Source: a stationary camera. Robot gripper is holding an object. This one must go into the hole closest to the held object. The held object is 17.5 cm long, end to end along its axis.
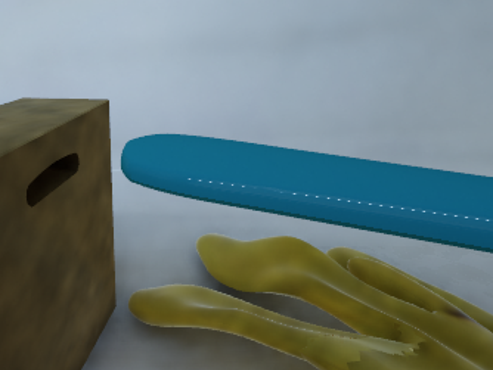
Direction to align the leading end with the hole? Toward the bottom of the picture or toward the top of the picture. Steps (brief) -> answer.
Leading end at [128, 150], hole at [55, 175]
Gap along the axis ≈ 17.1 mm
Pushed straight in, it lands at [60, 144]
Its miss has a component of 31.8 px toward the top of the picture
Scale that way ≈ 4.12 px/mm
Offset = 31.8 / 4.12 = 7.7 mm
Answer: Down
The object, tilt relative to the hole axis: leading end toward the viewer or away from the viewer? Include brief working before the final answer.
If it were straight, the object would be seen about 71° from end-on
It's seen about 64° from end-on
Its rear end leans 71 - 64 = 7° toward the viewer, so its leading end points away from the viewer
Answer: Away
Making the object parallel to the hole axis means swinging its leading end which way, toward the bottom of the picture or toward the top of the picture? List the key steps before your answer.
Leading end at [128, 150]
50 mm back along its center line: [464, 200]
If it were straight, that would be at [448, 179]
The difference has a component of 20.5 px toward the bottom of the picture
At about 7.08 px/mm, that's 20.5 / 7.08 = 2.9 mm
Its rear end leans asin(2.9 / 50) = 3° that way, so its leading end points toward the top of the picture
Answer: Down
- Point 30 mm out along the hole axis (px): [183, 193]
